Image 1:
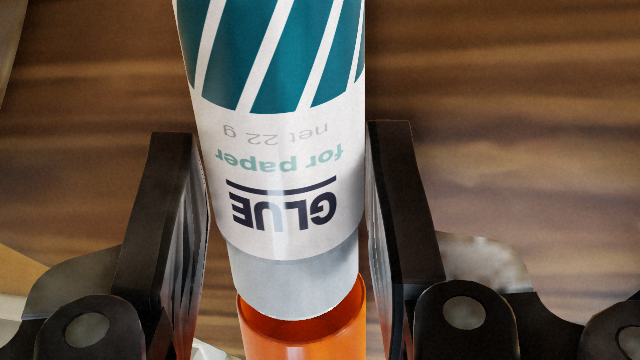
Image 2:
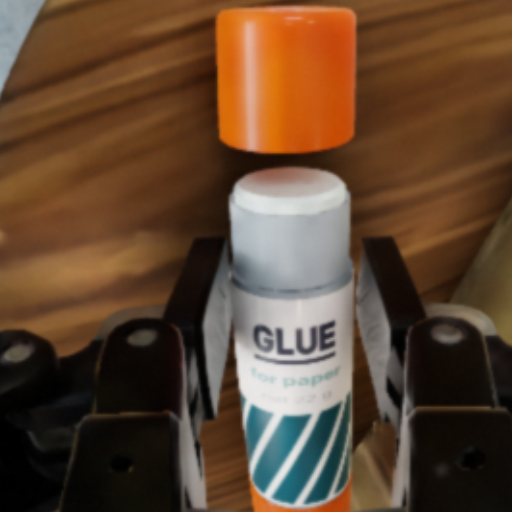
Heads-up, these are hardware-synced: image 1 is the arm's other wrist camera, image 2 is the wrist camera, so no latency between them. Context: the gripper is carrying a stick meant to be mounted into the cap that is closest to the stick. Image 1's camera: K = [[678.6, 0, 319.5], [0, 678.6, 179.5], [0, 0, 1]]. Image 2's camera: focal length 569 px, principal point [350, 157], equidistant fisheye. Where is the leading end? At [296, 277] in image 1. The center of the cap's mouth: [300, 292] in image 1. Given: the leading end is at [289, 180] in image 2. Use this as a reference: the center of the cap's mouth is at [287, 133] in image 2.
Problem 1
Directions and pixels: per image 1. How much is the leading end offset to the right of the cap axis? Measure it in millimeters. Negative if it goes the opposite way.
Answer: -0.5

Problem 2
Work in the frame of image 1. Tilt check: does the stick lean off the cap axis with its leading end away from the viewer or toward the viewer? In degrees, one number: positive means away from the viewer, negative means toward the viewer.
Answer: 3

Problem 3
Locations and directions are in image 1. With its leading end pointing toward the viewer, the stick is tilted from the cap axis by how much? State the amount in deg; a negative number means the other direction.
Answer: -3

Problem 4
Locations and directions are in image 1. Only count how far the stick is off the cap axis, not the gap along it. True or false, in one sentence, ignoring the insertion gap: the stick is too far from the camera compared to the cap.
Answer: False, it is not too far from the camera.

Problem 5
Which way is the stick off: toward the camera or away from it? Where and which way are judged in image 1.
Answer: Toward the camera, 3.7 mm.

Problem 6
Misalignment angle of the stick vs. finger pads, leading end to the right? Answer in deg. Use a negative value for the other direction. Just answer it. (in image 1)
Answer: 1

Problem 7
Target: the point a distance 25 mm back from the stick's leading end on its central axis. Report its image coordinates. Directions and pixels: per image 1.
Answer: [286, 182]

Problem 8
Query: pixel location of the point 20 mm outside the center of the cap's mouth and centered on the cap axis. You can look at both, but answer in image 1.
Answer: [293, 221]

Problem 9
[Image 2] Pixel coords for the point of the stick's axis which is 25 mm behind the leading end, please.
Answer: [292, 290]

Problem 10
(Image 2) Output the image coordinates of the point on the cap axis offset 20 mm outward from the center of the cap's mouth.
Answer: [289, 224]

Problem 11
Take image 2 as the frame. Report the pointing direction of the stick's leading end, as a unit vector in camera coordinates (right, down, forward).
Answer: [0.01, -0.97, -0.25]

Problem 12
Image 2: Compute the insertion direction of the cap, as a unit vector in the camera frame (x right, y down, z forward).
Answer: [0.01, -0.95, -0.30]

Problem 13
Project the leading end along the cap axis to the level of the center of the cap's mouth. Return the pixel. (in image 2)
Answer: [288, 138]

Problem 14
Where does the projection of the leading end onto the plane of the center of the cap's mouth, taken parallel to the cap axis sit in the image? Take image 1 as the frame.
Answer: [299, 306]

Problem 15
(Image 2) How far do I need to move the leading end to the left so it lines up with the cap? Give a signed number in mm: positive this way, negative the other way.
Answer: 0.3
